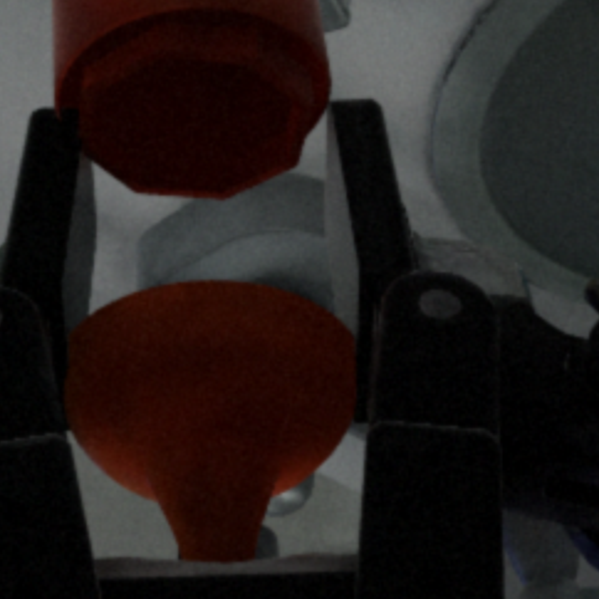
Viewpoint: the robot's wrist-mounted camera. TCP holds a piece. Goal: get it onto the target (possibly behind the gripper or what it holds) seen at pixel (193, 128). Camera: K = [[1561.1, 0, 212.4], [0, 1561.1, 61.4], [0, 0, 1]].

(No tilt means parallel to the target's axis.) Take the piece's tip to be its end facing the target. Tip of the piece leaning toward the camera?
No

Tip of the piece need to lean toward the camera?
Yes

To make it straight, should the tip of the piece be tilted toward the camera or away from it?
The tip should be tilted 4.4° toward the camera.

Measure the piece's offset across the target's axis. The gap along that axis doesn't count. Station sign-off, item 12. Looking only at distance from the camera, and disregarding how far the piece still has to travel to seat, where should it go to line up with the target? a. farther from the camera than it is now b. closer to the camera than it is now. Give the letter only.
b

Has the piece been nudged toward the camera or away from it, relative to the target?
Away from it

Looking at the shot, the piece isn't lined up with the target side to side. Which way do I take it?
Left
